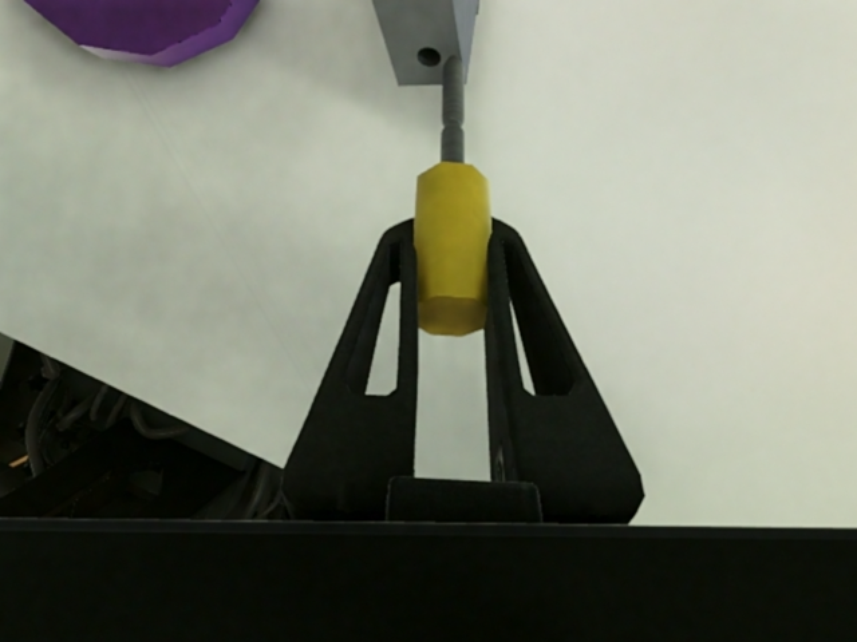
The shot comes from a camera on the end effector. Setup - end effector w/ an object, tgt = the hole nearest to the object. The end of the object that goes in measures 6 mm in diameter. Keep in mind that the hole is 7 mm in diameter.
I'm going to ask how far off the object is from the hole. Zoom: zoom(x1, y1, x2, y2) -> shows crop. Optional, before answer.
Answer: zoom(390, 30, 530, 170)
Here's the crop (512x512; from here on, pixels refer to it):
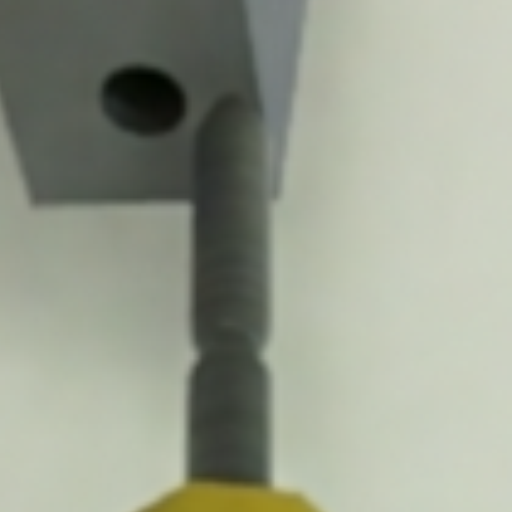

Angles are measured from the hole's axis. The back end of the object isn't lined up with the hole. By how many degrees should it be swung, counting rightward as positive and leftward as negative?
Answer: -5°

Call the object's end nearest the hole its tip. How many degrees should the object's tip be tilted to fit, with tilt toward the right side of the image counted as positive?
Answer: 5°

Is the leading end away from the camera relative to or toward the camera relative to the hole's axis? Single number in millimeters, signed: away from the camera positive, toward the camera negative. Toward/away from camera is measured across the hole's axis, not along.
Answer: -3.5

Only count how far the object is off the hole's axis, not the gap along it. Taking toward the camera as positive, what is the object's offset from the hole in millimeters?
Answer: 3.5 mm

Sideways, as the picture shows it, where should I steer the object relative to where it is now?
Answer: Further left

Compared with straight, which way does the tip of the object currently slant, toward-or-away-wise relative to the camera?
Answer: Away from the camera

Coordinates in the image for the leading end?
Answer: (232, 111)

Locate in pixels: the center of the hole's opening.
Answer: (143, 101)

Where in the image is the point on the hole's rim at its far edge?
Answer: (138, 134)

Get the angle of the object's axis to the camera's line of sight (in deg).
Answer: 35°

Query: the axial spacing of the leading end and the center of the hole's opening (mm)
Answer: 2.9 mm

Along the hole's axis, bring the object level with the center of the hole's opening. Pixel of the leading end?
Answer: (236, 83)
